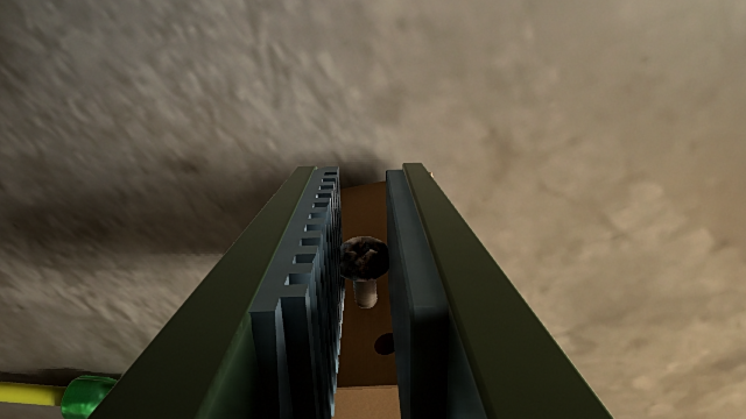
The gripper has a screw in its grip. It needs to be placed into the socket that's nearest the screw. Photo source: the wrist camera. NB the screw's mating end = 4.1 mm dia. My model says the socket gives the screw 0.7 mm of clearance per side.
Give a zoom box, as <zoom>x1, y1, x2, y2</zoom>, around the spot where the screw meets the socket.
<zoom>290, 229, 480, 419</zoom>
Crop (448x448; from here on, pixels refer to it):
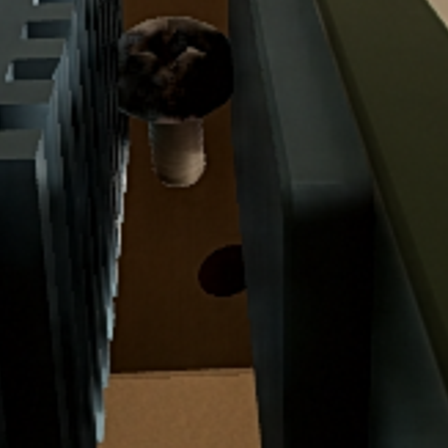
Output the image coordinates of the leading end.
[179, 169]
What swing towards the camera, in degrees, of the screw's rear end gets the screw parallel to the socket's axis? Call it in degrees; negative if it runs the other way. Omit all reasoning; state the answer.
-9.0
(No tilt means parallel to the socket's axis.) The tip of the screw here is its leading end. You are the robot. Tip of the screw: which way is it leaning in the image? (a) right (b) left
b
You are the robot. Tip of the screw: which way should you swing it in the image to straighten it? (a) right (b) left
a
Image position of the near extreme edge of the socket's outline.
[238, 293]
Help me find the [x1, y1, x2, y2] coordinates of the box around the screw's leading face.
[152, 149, 205, 189]
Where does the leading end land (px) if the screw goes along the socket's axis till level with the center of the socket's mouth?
[232, 291]
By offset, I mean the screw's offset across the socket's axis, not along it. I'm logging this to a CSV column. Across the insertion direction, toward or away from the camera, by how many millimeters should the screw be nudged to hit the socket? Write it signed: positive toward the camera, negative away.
-2
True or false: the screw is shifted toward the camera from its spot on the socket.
True
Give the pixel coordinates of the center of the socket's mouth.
[228, 270]
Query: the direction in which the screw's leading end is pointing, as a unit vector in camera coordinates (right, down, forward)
[0.05, 0.80, 0.60]
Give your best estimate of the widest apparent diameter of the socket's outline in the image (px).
64 px
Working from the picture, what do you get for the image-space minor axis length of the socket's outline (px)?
48 px
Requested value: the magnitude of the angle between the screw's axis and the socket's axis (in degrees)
15.5 degrees
